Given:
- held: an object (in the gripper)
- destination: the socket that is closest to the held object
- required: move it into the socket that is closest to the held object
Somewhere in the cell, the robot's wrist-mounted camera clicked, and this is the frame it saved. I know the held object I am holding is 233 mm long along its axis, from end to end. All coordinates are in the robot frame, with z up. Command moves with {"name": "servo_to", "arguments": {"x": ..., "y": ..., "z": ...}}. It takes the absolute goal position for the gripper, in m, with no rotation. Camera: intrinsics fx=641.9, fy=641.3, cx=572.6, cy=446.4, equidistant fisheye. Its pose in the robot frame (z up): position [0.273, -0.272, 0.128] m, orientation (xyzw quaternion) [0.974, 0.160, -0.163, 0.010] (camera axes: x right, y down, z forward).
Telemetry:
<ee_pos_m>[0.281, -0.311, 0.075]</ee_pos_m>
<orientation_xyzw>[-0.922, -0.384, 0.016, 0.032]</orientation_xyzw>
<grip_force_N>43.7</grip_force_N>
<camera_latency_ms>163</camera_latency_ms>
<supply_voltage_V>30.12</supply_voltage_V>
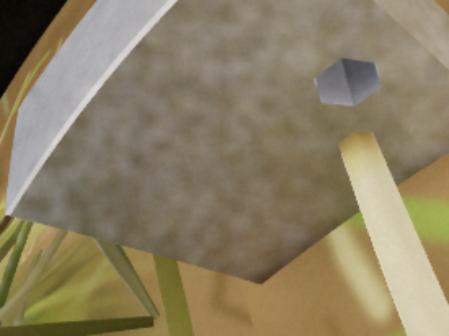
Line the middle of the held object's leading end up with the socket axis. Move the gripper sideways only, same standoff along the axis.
{"name": "servo_to", "arguments": {"x": 0.281, "y": -0.311, "z": 0.073}}
